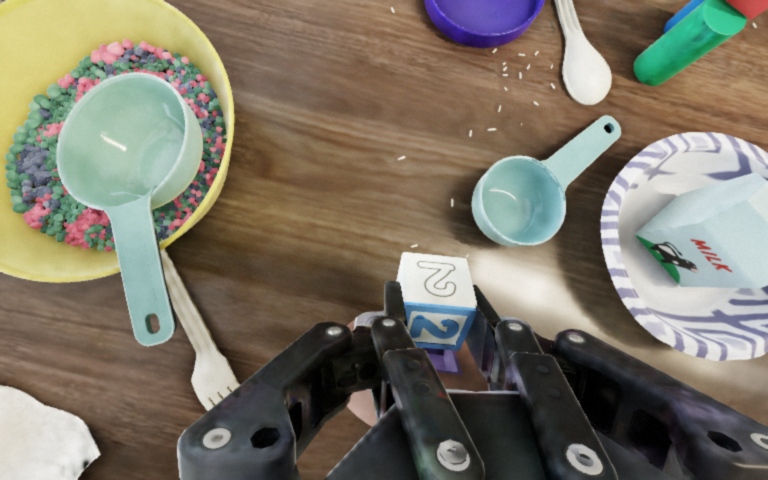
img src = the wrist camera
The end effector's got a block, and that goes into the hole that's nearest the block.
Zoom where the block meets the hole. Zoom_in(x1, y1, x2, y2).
zoom_in(310, 220, 510, 420)
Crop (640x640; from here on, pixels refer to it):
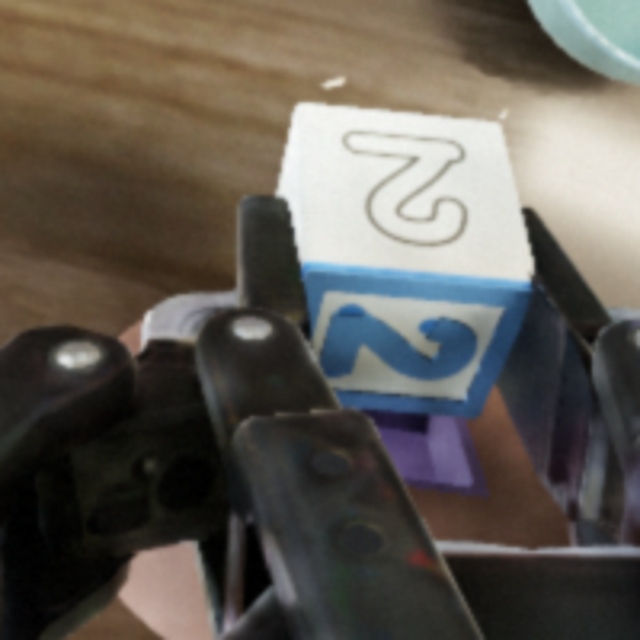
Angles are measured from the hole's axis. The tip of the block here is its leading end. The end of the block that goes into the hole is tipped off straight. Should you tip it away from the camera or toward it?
toward
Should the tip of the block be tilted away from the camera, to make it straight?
No
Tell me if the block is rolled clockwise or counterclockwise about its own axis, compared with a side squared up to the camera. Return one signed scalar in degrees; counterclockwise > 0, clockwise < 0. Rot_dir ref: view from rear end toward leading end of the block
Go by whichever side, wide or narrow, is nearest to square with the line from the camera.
18
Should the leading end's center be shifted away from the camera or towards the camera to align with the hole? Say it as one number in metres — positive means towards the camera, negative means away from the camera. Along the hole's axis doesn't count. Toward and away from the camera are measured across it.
0.0001
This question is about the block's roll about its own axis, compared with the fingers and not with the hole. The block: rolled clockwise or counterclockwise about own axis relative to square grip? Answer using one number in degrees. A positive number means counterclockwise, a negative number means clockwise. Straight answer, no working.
-1
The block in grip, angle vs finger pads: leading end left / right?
left
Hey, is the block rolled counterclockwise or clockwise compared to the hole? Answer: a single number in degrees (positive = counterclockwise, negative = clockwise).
4
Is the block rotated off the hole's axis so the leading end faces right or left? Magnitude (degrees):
4 degrees left
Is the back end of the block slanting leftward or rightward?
It slants rightward.
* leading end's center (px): [367, 322]
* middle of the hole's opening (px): [353, 408]
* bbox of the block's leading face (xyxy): [266, 235, 480, 421]
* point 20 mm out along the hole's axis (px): [375, 291]
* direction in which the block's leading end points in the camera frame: [-0.12, 0.76, 0.64]
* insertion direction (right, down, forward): [-0.14, 0.96, 0.25]
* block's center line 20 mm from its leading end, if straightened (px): [390, 200]
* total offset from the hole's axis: 0.0004 m
